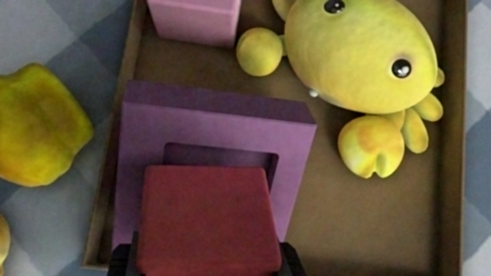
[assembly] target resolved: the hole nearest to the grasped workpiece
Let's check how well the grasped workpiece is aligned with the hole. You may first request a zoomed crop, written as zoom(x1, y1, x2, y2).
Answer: zoom(90, 26, 340, 276)
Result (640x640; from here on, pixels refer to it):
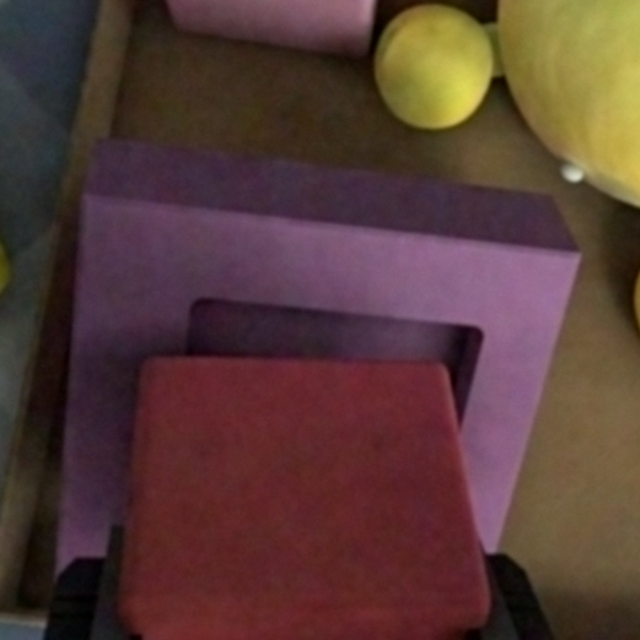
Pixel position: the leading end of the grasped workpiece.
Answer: [288, 461]
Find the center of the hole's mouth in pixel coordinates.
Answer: [319, 434]
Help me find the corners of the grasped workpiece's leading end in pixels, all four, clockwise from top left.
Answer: [142, 350], [446, 355], [410, 554], [146, 556]
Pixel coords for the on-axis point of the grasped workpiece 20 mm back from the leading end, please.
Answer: [292, 550]
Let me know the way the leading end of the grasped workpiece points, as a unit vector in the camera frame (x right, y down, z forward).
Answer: [-0.10, -0.61, 0.78]
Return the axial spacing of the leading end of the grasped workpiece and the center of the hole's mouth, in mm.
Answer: 5.9
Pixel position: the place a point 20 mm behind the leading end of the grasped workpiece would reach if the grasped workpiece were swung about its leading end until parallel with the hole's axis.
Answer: [292, 537]
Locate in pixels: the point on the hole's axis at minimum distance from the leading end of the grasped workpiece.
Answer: [320, 454]
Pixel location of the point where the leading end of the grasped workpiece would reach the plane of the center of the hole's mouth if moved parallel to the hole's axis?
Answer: [287, 441]
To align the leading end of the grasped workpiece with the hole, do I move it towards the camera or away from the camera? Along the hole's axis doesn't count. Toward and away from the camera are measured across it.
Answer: Towards
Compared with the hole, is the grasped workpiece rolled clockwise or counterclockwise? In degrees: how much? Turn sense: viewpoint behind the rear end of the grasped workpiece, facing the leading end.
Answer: 5° counterclockwise
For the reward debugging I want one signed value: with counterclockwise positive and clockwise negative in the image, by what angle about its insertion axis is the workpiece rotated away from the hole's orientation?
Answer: 5°
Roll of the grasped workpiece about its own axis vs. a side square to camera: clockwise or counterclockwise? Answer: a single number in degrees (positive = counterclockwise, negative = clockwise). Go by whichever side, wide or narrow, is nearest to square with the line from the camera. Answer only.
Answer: -5
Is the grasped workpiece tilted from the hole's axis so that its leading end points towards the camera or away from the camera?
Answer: Towards
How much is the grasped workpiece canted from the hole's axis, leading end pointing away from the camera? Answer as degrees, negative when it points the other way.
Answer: -8
